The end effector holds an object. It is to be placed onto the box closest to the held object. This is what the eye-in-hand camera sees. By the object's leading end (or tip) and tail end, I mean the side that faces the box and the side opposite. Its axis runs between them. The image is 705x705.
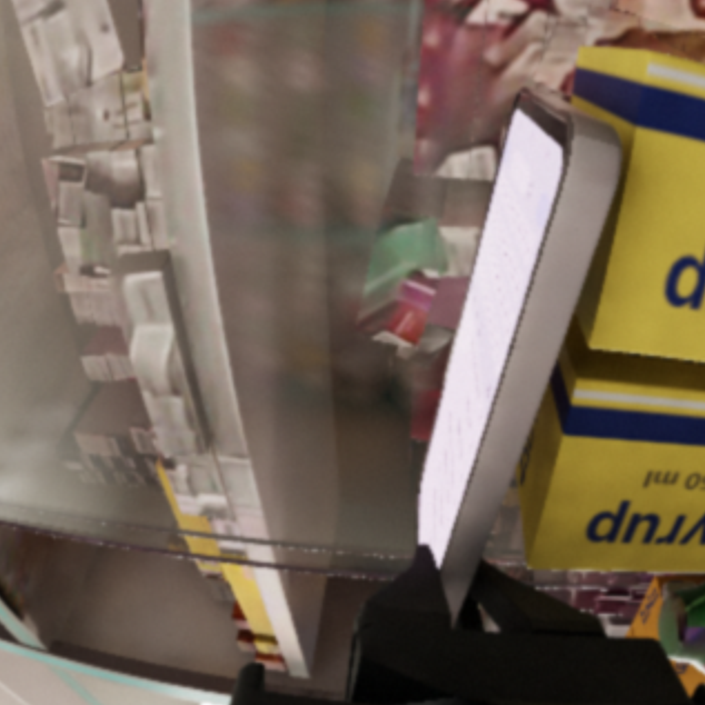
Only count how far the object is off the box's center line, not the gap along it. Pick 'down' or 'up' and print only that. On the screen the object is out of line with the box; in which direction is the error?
up
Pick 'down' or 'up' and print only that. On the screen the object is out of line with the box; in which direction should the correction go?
down
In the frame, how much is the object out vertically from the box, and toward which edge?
5.0 mm, toward the top edge
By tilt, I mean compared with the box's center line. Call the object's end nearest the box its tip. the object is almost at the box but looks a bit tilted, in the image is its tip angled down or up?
its tip is angled down.
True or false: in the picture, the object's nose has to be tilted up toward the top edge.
True
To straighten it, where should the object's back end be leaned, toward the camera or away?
It should be leaned away from the camera.
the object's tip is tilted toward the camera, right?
no
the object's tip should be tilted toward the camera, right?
yes
